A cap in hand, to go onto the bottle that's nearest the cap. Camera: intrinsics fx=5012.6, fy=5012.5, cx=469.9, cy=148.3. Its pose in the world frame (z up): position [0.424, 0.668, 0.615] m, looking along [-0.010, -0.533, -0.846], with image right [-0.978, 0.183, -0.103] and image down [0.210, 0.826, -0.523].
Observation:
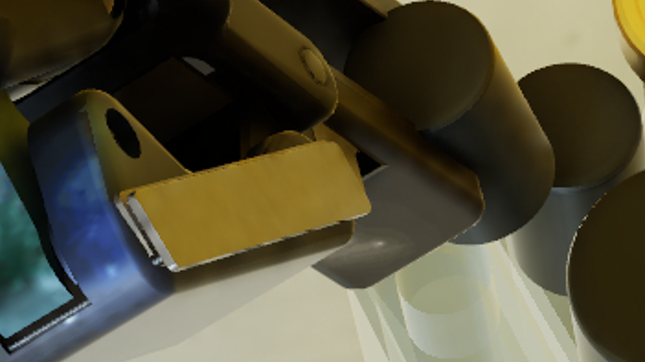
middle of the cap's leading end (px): [481, 178]
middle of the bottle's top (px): [443, 273]
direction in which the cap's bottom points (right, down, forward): [0.29, 0.50, 0.82]
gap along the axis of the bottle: 20.1 mm
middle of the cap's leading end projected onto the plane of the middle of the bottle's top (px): [497, 259]
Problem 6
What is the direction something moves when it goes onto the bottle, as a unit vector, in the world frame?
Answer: [0.00, 0.00, -1.00]
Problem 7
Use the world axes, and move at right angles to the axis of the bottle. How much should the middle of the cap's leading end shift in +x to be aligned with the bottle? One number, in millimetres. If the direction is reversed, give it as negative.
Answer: 7.1
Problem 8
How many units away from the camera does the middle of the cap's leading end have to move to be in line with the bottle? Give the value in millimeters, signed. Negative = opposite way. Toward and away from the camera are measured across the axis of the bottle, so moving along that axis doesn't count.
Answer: -0.4
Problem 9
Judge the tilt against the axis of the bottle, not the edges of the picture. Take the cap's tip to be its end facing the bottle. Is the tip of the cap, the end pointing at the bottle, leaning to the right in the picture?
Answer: Yes
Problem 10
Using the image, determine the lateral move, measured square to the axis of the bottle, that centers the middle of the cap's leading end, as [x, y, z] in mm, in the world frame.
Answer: [7.1, 0.3, 0.0]
